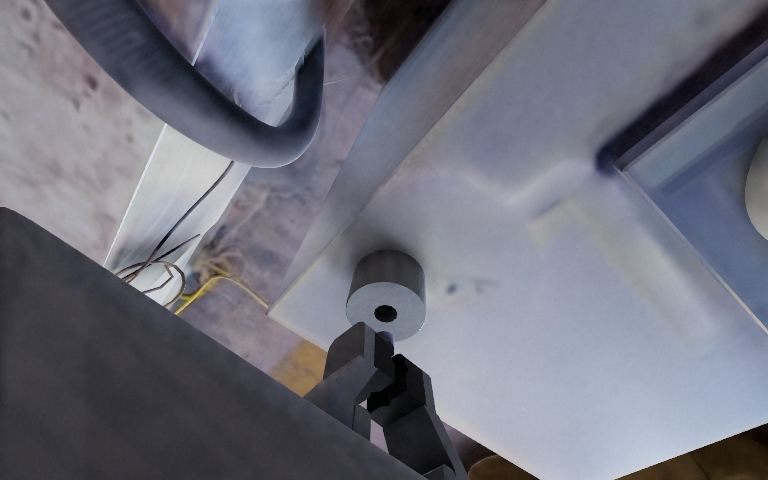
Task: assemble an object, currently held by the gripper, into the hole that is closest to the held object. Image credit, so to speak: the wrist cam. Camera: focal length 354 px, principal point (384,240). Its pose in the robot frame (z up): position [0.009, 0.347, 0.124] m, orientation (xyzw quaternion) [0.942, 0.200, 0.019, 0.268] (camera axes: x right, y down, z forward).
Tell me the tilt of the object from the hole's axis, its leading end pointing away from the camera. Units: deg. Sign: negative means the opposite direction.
+1

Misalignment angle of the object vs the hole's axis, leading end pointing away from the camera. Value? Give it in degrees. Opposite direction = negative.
+1

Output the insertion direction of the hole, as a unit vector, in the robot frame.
[0.00, 0.00, -1.00]

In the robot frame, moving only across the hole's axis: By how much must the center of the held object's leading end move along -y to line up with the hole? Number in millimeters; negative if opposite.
+2

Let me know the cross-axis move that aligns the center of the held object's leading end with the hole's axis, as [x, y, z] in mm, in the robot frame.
[0.3, -1.7, 0.0]

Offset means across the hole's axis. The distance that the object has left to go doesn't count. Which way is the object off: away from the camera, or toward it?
toward

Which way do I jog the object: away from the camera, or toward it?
away

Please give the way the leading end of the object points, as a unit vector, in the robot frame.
[-0.03, -0.03, -1.00]
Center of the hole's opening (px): (385,313)
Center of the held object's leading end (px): (383,338)
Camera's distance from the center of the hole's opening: 15.1 cm
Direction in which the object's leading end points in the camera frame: [0.04, -0.50, 0.87]
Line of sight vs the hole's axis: 43°
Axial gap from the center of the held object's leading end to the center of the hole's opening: 15 mm
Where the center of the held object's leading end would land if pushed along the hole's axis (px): (386,310)
